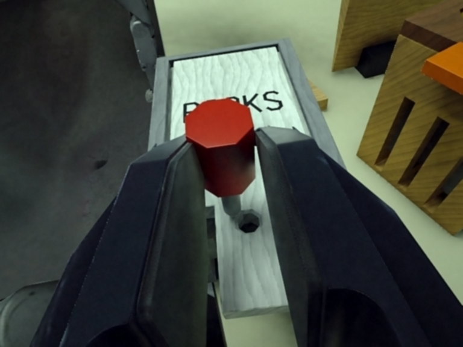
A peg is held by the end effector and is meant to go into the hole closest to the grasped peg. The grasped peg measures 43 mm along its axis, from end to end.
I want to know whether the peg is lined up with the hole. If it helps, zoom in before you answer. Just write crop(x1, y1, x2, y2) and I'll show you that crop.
crop(200, 160, 310, 270)
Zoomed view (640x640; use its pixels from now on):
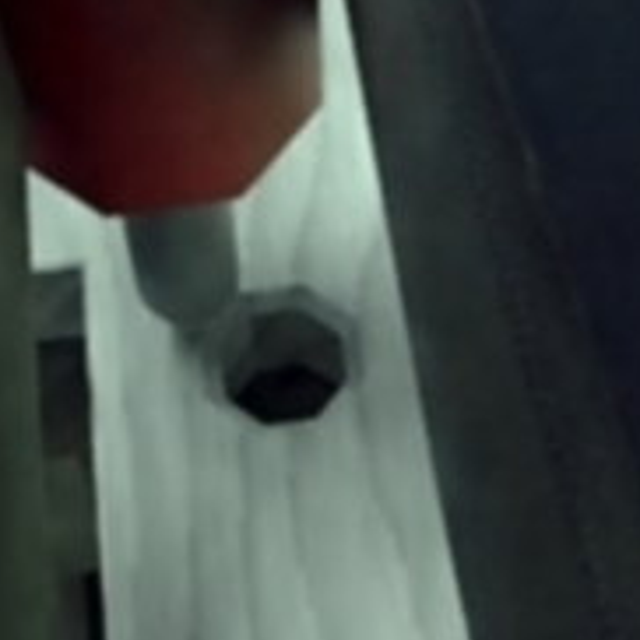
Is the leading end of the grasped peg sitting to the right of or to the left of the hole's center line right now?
Left
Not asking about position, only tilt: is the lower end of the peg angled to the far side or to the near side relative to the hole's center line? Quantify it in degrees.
1.4° to the far side
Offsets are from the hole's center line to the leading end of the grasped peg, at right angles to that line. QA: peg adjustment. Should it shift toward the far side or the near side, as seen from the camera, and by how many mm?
Near side, 3.8 mm
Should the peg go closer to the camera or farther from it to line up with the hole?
Closer
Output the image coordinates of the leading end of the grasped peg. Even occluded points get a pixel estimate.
[193, 309]
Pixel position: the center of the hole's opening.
[280, 357]
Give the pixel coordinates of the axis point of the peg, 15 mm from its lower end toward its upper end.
[170, 170]
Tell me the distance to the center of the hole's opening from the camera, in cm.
9.9 cm
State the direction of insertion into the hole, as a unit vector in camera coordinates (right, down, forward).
[0.10, 0.60, 0.79]
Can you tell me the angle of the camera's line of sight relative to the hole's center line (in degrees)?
28.0
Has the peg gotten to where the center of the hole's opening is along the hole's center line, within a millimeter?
Yes
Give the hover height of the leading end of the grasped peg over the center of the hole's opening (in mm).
0.3
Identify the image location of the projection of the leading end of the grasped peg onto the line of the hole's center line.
[280, 355]
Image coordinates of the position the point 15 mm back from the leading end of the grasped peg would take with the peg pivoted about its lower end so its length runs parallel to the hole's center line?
[164, 164]
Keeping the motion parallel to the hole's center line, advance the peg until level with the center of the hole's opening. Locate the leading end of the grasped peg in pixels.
[193, 312]
